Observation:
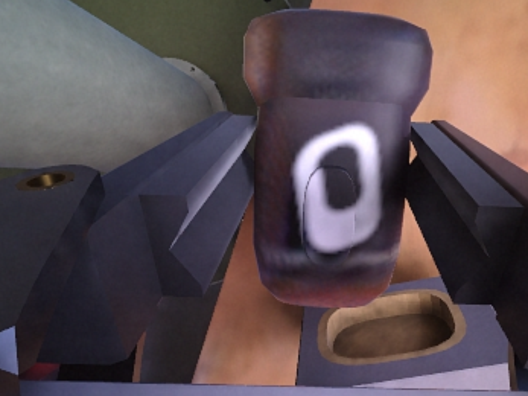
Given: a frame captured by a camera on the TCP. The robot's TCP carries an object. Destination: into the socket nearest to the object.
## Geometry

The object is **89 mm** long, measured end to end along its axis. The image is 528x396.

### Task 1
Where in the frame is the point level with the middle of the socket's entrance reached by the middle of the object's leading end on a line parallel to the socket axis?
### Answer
[332, 329]

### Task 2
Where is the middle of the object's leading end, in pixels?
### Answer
[323, 296]

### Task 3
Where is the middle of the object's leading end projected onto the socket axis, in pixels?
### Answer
[381, 288]

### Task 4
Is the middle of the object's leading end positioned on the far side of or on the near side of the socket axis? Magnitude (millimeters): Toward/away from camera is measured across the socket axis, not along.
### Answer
3.3 mm to the far side

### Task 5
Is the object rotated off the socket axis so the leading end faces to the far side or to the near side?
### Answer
Near side

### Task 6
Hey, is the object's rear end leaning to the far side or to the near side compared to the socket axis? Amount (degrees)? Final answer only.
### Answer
9 deg to the far side

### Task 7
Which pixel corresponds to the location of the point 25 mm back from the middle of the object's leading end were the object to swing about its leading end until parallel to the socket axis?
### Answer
[306, 235]

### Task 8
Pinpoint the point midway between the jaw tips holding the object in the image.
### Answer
[331, 148]

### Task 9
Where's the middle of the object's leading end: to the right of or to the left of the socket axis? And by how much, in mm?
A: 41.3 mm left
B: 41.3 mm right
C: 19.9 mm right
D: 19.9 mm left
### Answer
D

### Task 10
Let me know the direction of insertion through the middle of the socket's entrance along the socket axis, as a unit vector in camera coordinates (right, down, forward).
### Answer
[0.21, 0.91, 0.36]

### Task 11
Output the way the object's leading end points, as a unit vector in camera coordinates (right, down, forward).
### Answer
[-0.06, 0.98, 0.19]

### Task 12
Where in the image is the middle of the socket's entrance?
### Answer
[388, 323]

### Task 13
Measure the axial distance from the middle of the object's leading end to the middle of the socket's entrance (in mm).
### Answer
15.6

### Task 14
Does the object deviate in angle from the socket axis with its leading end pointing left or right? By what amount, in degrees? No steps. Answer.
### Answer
16 deg left

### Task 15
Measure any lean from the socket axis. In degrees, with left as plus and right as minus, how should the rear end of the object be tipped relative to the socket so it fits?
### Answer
+16°

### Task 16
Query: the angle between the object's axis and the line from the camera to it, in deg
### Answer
58

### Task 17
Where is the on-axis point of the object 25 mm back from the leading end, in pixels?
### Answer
[327, 227]
